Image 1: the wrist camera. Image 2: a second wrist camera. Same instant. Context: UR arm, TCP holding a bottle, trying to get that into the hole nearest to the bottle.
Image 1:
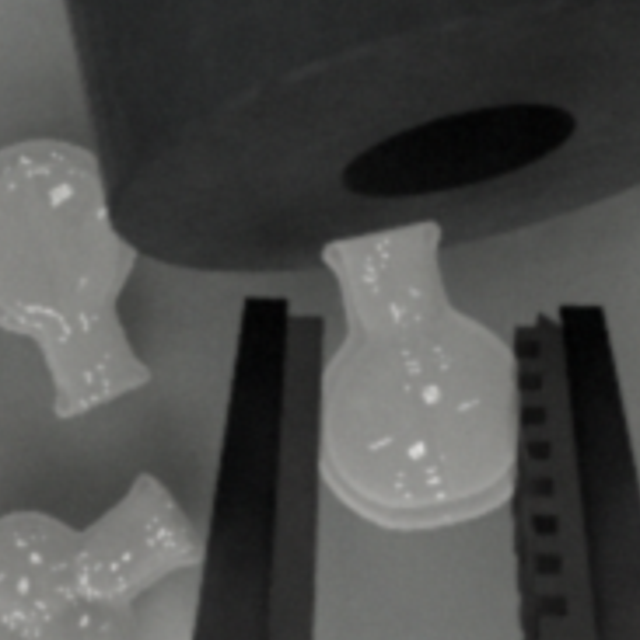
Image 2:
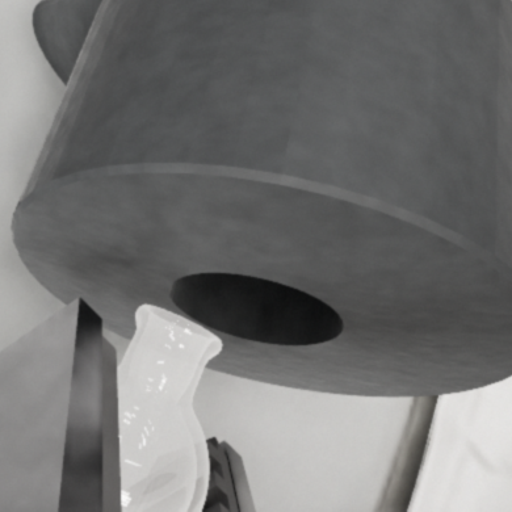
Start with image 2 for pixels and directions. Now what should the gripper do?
Swing the bottle's rear end 10° right and 11° towards the camera, pivoting on its leading end. Shift the bottle 7.5 mm right and 3.7 mm away from the camera. Then push it straight in.
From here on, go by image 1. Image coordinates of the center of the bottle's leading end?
(378, 232)
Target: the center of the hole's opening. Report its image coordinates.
(459, 152)
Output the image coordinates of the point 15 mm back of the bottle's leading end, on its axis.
(420, 410)
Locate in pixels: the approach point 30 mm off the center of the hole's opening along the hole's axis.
(556, 508)
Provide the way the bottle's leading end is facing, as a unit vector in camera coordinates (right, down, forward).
[-0.23, -0.97, 0.12]
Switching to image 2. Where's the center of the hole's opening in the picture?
(253, 312)
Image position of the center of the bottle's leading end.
(182, 321)
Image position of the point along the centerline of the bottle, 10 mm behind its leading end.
(143, 409)
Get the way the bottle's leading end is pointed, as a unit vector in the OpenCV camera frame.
[0.41, -0.87, 0.27]
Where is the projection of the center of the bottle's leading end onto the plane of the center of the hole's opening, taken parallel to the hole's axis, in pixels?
(191, 285)
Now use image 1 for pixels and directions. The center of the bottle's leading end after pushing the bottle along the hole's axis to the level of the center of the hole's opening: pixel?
(366, 183)
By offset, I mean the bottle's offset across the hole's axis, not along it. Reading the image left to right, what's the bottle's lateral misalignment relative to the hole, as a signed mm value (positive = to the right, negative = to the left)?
-8.1 mm
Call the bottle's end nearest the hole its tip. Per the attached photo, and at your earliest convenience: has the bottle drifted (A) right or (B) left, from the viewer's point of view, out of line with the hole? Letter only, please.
B
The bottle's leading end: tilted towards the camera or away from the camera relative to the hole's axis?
towards
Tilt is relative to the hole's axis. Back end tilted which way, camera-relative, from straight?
Away from the camera.
